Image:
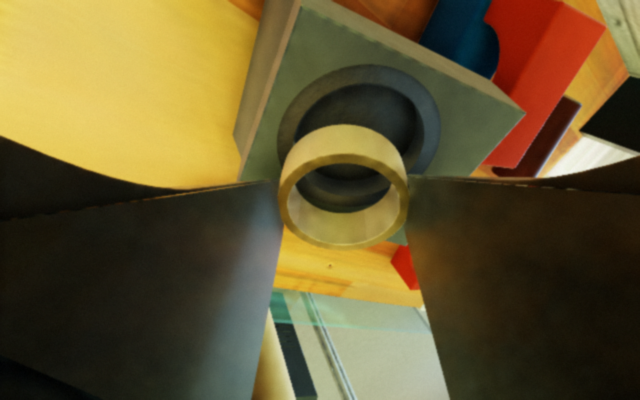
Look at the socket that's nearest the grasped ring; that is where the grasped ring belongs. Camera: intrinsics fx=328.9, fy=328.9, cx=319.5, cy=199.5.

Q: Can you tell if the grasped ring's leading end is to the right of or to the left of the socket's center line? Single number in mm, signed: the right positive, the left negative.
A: -7.1
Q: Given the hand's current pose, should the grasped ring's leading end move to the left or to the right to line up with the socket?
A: right
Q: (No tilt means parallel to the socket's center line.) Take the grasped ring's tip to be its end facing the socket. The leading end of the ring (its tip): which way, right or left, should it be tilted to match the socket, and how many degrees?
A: Left, 6°
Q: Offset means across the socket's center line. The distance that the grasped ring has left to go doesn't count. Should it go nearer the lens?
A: Yes
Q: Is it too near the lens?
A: No
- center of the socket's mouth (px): (358, 147)
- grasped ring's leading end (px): (342, 177)
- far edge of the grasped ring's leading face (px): (352, 218)
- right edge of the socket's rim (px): (424, 132)
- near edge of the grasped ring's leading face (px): (330, 125)
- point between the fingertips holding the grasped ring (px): (338, 188)
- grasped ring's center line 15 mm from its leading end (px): (343, 208)
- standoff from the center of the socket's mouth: 3.0 mm
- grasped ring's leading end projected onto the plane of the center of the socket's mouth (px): (341, 172)
